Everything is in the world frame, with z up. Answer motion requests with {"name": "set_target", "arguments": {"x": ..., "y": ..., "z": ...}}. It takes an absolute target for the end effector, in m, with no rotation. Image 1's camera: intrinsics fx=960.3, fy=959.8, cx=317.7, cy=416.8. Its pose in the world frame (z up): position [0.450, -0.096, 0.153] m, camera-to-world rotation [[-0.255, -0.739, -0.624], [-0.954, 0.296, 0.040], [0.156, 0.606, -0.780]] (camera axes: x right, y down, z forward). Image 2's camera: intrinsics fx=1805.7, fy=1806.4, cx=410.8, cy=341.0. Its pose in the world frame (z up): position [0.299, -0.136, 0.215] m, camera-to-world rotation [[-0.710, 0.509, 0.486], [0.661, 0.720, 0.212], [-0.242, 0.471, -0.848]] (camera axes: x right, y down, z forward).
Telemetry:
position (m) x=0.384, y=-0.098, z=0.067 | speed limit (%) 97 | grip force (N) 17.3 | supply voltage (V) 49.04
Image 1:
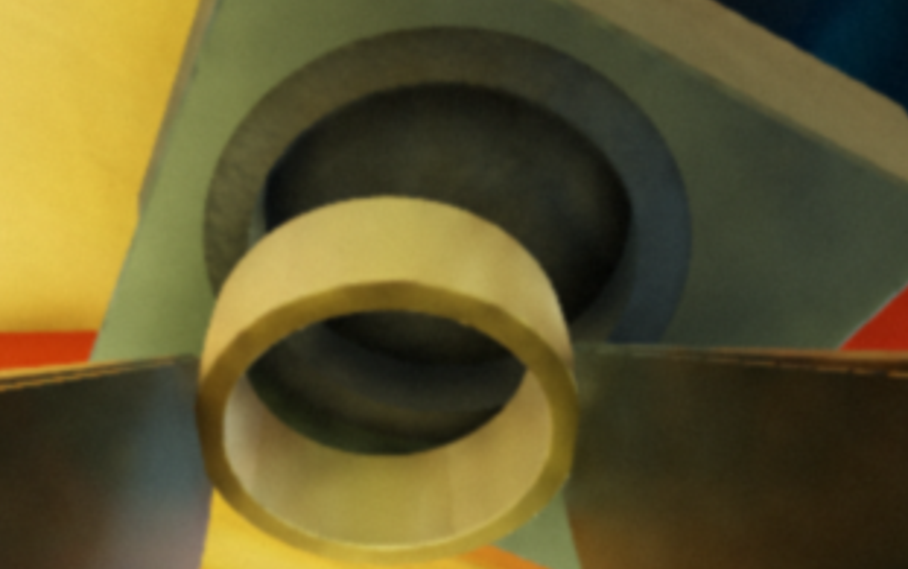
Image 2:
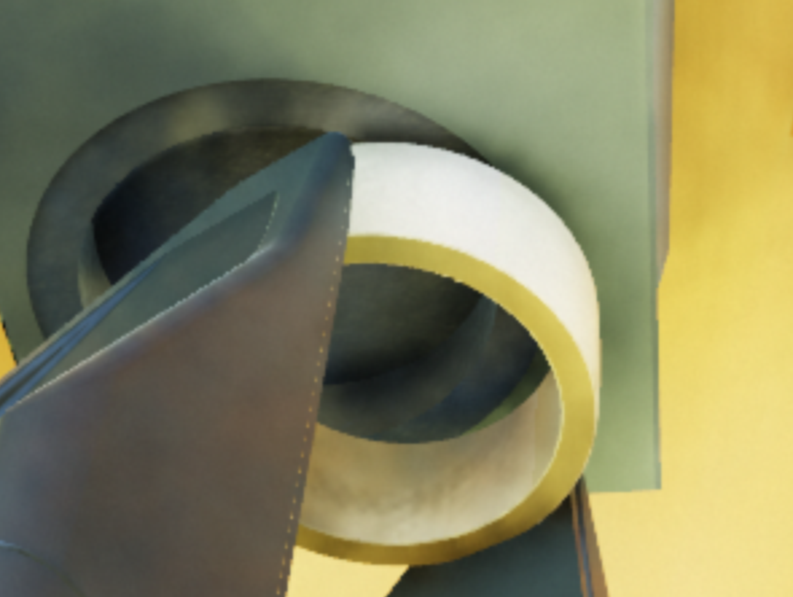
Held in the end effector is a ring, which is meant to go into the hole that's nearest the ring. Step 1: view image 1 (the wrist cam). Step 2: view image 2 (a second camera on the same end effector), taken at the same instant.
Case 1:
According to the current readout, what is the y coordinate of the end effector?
-0.098
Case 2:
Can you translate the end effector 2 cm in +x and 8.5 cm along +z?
{"name": "set_target", "arguments": {"x": 0.404, "y": -0.098, "z": 0.152}}
